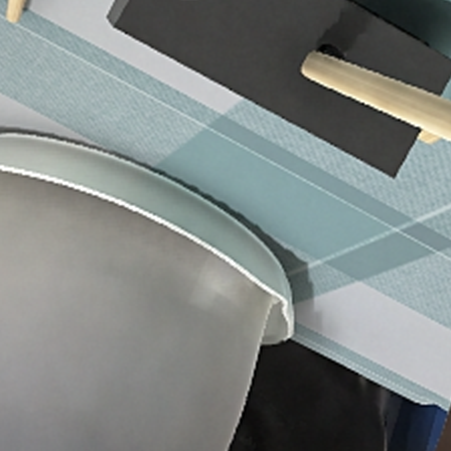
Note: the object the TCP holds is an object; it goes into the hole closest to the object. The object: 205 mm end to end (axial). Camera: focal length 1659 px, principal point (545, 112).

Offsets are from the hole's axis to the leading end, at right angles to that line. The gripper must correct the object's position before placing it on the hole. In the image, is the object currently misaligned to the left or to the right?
To the left

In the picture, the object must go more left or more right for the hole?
More right

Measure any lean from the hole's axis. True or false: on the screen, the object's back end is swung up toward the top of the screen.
True

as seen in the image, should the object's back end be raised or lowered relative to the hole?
it should be lowered.

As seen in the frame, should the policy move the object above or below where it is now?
Above

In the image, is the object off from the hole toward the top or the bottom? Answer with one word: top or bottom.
bottom
